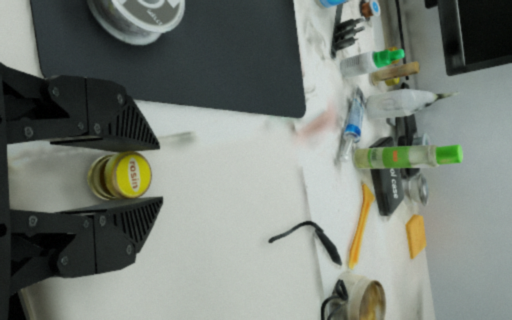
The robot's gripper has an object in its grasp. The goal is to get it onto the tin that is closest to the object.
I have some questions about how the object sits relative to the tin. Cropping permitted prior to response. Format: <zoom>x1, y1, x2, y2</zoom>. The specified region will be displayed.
<zoom>80, 130, 180, 230</zoom>
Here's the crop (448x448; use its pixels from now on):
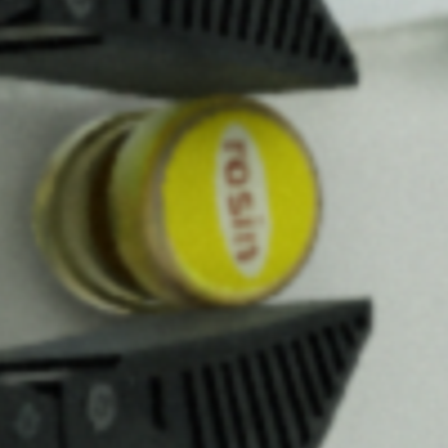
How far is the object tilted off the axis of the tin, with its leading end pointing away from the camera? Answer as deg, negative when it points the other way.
-14
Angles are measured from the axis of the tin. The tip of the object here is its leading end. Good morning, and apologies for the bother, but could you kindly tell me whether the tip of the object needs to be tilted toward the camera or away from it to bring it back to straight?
Away
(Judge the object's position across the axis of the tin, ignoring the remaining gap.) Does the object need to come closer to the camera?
Yes.
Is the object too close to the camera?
No.
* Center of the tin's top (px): (176, 209)
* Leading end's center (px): (205, 203)
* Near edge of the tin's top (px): (77, 216)
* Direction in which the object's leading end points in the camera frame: [-0.85, 0.08, 0.52]
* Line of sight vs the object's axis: 37 degrees
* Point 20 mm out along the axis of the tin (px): (237, 205)
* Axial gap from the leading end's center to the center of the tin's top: 5 mm
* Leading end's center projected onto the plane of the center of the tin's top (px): (191, 204)
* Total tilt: 14 degrees
